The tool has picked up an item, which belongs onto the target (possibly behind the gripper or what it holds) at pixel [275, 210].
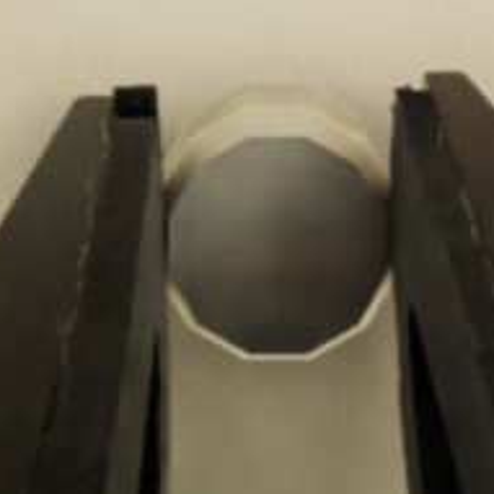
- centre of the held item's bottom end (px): [275, 221]
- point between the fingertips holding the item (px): [275, 160]
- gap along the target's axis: 3.3 mm
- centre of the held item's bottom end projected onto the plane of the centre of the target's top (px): [274, 207]
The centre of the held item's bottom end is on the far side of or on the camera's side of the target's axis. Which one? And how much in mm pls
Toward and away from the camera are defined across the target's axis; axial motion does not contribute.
camera's side, 0.2 mm
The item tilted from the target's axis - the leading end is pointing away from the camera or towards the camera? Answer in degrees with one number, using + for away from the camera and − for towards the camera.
-4
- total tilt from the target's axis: 4°
